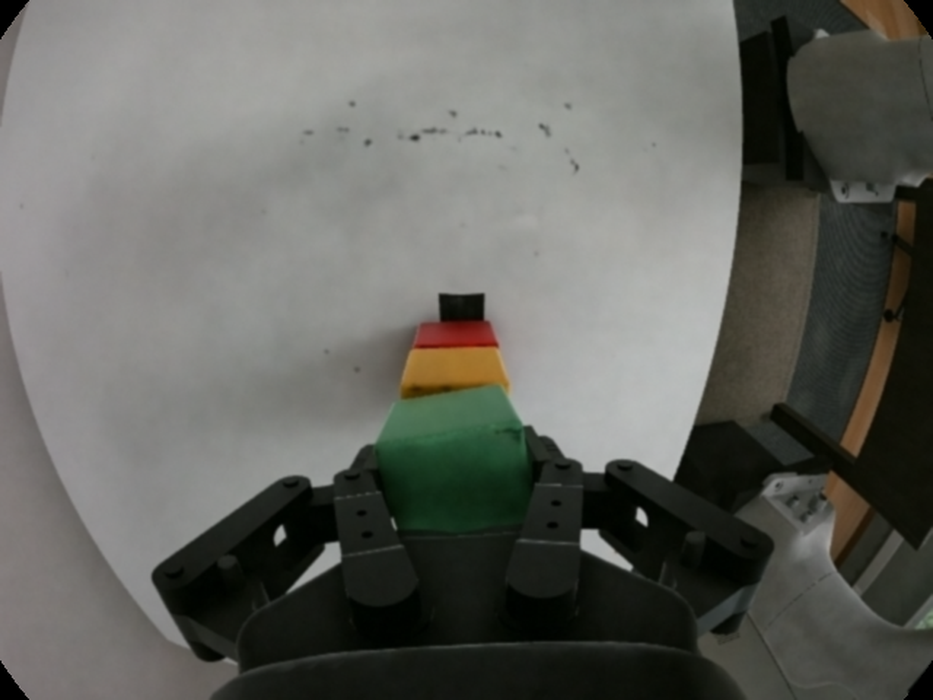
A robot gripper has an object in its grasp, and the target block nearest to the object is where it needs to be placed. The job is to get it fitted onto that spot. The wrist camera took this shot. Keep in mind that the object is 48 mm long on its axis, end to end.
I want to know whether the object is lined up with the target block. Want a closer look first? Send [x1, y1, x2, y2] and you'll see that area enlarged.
[340, 320, 600, 580]
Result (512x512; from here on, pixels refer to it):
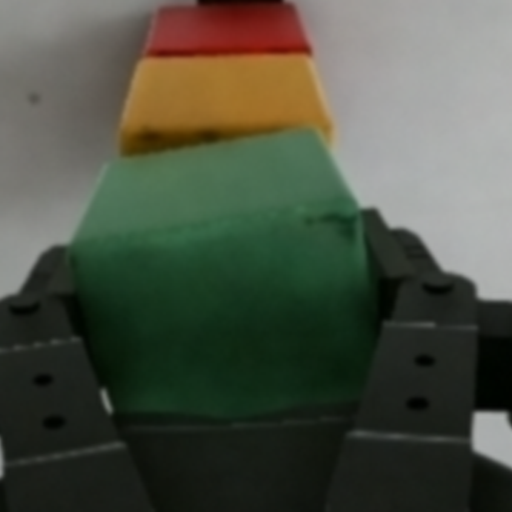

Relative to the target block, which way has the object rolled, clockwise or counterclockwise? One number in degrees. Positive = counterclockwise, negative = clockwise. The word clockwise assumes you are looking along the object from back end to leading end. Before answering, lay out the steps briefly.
Across its leading end, its midline runs from (126, 257) to (333, 223)
Matched to the target block, that would run from (124, 244) to (334, 237)
So it's rolled about 8° counterclockwise
Final answer: +8

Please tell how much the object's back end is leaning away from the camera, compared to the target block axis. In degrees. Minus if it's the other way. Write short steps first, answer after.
Leading end at (229, 242)
30 mm back along its center line: (232, 305)
If it were straight, that would be at (232, 328)
The difference has a component of 21.3 px toward the camera
At about 4.07 px/mm, that's 21.3 / 4.07 = 5.2 mm
Its back end leans asin(5.2 / 30) = 10° that way, so its leading end points away from the camera
Final answer: -10

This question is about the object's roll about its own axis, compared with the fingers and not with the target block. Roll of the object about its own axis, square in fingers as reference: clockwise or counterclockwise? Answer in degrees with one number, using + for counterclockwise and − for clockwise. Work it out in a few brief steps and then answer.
Across its leading end, its midline runs from (126, 257) to (333, 223)
Square in the fingers, that would run from (124, 246) to (334, 235)
So it's rolled about 7° counterclockwise
Final answer: +7

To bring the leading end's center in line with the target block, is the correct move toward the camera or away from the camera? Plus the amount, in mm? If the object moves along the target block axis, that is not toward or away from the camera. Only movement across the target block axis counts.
2.2 mm toward

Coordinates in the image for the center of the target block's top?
(229, 221)

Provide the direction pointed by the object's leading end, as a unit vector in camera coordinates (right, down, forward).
[-0.04, -0.17, 0.98]

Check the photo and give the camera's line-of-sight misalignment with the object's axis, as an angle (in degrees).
24

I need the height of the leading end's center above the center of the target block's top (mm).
5.4

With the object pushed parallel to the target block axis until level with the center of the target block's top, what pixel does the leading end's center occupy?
(229, 229)
